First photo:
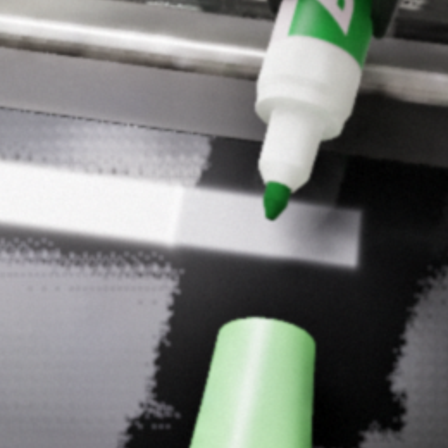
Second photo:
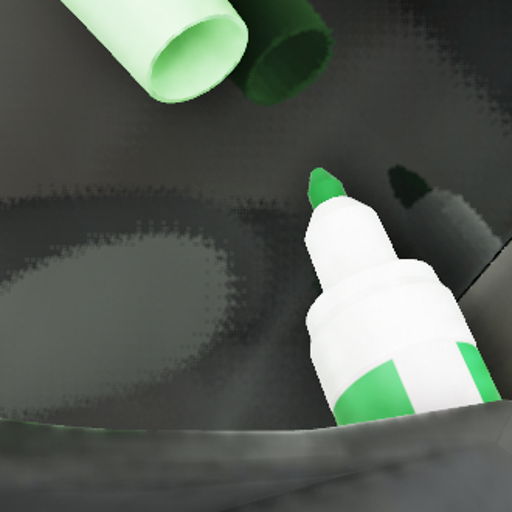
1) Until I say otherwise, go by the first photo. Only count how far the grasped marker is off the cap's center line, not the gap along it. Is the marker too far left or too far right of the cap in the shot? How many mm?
Left, 2.2 mm

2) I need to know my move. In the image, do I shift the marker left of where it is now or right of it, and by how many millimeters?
Right of it, 2.2 mm

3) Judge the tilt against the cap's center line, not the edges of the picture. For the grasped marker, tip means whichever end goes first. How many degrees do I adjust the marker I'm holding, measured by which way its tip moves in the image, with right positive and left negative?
8°

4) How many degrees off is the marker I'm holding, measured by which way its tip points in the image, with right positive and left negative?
-8°

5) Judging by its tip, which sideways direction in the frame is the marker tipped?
Left

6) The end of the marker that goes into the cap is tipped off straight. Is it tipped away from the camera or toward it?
away

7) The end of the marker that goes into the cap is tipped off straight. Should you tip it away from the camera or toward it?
toward

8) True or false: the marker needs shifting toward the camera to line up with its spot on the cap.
True
